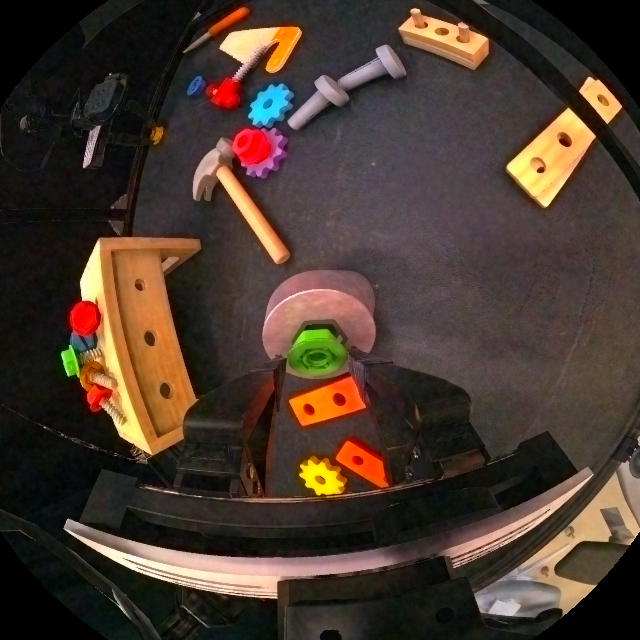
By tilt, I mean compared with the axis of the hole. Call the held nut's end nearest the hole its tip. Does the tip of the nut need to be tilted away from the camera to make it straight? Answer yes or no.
yes
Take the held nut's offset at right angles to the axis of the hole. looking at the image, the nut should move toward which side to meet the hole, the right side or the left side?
the right side
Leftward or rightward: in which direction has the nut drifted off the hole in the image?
Leftward
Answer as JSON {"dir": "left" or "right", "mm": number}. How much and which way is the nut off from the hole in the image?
{"dir": "left", "mm": 2.5}
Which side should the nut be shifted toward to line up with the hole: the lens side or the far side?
the far side
